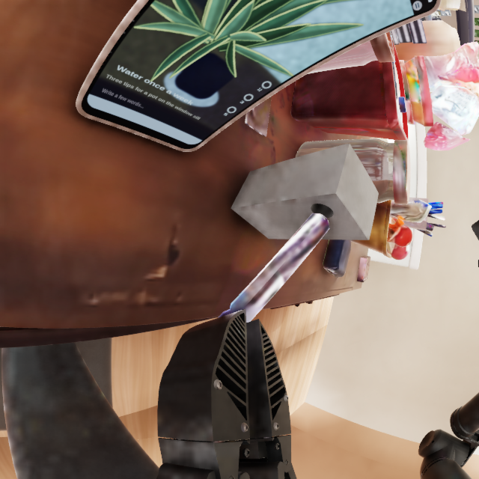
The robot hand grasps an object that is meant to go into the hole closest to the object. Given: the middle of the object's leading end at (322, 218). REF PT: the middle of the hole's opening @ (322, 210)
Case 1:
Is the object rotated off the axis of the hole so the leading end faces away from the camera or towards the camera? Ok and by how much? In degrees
Towards, 6°
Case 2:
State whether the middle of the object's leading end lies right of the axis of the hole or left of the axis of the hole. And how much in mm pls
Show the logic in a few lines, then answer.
Leading end at (322, 218), hole at (322, 210)
Gap along the axis ≈ 4.3 mm
Pushed straight in, it lands at (324, 212)
Its miss has a component of 3.1 px right
Scale that way ≈ 1.75 px/mm
Offset = 3.1 / 1.75 = 1.8 mm
Answer: Right, 1.8 mm
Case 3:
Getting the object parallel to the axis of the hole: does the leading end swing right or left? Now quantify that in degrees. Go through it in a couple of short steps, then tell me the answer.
Leading end at (322, 218)
50 mm back along its center line: (263, 287)
If it were straight, that would be at (291, 302)
The difference has a component of 32.3 px left
At about 1.95 px/mm, that's 32.3 / 1.95 = 16.6 mm
Its tail end leans asin(16.6 / 50) = 19° that way, so its leading end points right
Answer: Left, 19°
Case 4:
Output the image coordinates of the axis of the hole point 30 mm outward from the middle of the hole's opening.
(305, 258)
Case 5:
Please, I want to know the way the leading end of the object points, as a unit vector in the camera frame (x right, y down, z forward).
[0.67, -0.73, 0.10]
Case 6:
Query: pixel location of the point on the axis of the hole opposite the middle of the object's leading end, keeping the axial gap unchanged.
(320, 217)
